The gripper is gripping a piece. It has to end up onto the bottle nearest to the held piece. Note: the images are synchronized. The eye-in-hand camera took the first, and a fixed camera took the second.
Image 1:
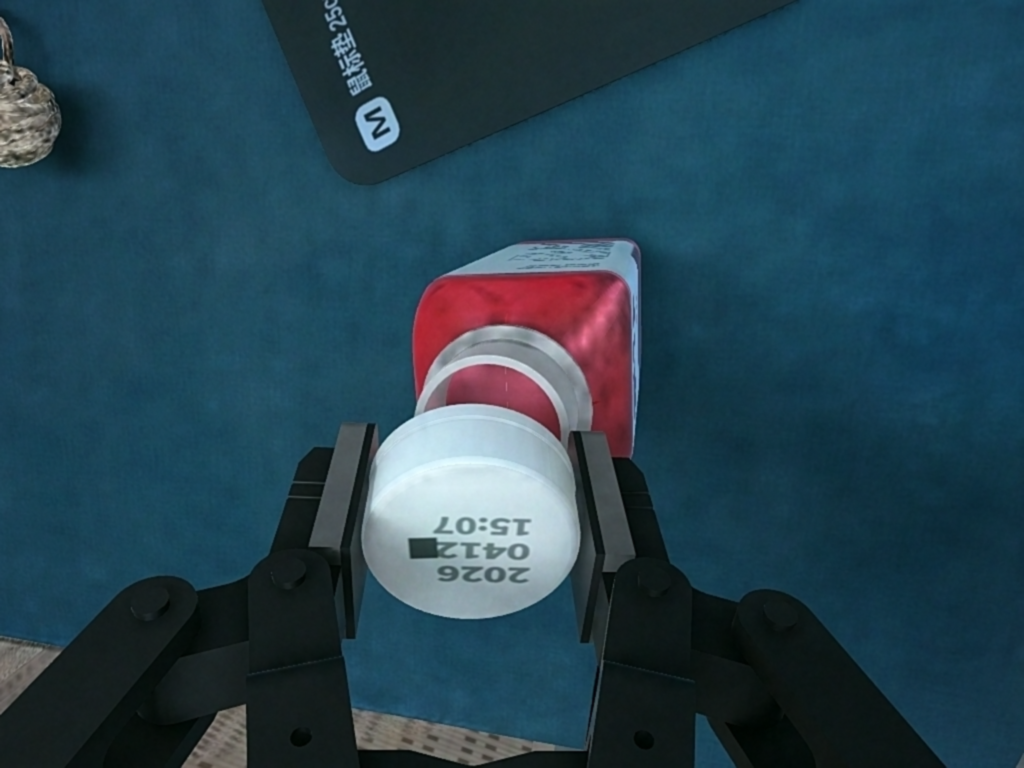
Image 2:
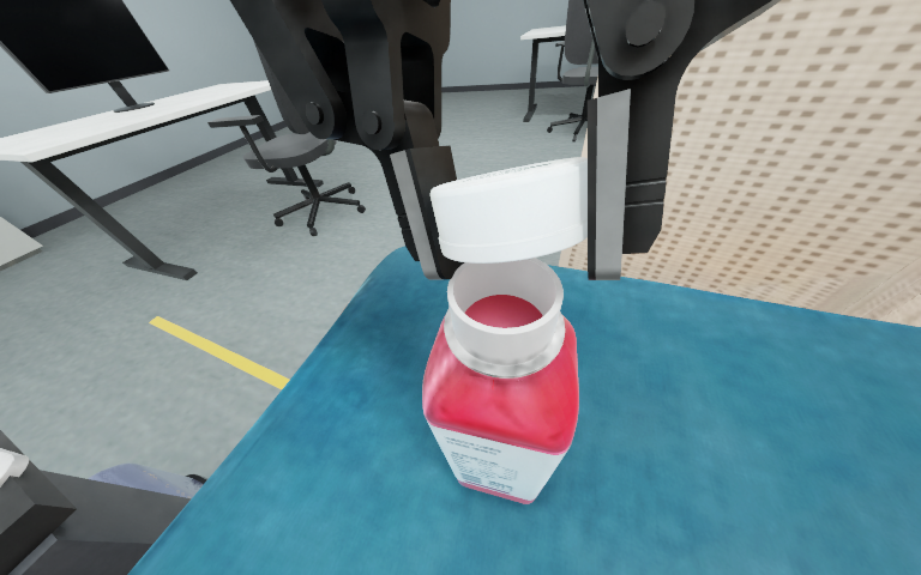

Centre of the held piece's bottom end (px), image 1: x=472, y=486
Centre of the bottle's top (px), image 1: x=490, y=433
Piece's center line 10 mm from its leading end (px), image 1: x=471, y=521
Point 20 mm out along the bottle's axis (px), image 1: x=468, y=466
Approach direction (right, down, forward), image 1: [0.18, -0.25, 0.95]
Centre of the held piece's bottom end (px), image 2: x=512, y=237
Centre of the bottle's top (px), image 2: x=503, y=286
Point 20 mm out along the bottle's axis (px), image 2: x=505, y=229
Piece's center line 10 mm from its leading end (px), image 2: x=507, y=200
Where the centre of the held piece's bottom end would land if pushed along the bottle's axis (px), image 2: x=510, y=271
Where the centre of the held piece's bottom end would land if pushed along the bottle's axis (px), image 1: x=486, y=463
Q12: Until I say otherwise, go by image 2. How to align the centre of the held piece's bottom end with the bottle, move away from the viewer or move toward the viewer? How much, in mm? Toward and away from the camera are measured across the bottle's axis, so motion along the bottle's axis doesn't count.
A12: 7 mm toward
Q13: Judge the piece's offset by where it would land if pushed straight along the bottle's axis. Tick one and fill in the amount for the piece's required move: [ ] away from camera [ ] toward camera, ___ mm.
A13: Toward camera, 7 mm
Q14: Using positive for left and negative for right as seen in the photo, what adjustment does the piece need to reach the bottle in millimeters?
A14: +2 mm
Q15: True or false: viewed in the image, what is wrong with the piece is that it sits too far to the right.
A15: True
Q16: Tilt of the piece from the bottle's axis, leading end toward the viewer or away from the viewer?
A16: Toward
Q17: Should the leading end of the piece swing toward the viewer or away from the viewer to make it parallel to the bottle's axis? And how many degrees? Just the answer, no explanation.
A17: 20° away
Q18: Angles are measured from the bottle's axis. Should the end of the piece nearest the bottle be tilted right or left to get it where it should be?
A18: left
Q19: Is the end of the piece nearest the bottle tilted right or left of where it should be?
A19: right
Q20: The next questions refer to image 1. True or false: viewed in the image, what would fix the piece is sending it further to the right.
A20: True
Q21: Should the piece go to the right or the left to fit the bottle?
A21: It should go to the right.
